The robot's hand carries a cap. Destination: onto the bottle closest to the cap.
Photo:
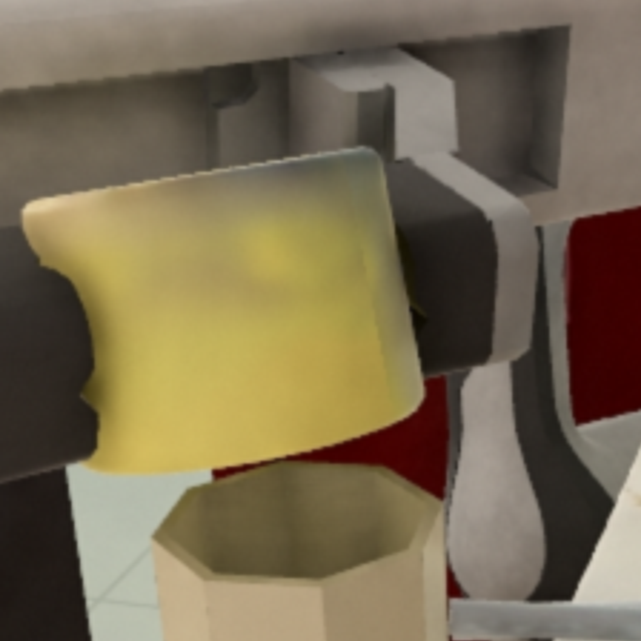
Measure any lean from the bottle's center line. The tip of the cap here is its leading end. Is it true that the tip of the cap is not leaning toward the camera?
No
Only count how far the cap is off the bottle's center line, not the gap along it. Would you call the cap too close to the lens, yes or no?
No
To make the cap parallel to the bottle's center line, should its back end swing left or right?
right
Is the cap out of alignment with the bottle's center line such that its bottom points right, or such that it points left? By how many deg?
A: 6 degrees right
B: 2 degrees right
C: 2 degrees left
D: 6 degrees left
A
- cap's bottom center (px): x=254, y=433
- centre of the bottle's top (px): x=300, y=519
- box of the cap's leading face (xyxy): [79, 394, 425, 479]
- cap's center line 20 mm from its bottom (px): x=213, y=226
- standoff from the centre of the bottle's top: 8 mm
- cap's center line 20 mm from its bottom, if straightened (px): x=236, y=232
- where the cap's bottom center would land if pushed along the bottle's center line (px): x=261, y=503
